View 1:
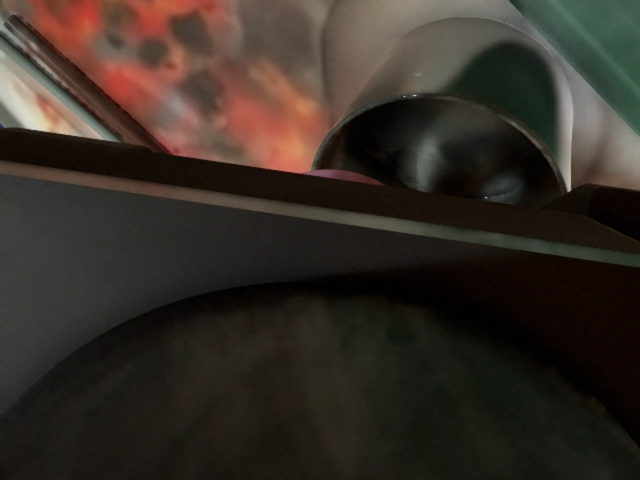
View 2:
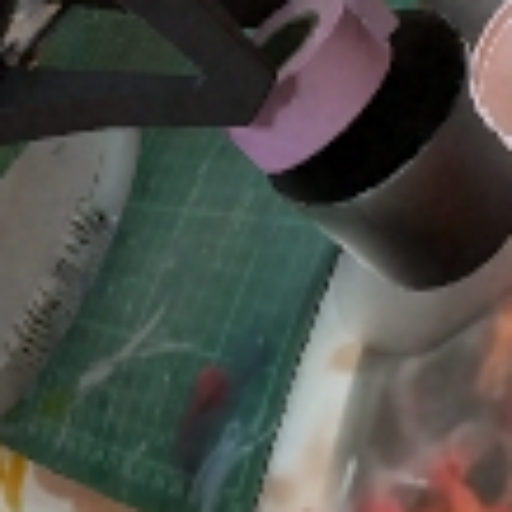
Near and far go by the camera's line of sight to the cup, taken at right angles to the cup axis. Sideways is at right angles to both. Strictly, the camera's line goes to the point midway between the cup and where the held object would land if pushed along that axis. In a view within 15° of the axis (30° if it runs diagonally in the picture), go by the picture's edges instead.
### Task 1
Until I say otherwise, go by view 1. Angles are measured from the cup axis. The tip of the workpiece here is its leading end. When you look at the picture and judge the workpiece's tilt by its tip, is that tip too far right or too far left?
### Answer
The tip is too far left.

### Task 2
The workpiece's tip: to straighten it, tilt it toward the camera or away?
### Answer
Toward, by 8°.

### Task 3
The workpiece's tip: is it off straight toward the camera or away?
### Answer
Away, by 8°.

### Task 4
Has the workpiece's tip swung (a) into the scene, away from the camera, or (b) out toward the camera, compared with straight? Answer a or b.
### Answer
a

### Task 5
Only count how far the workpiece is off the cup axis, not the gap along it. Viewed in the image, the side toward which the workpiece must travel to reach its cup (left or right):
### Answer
Right

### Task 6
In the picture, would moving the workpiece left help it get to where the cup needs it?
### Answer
No
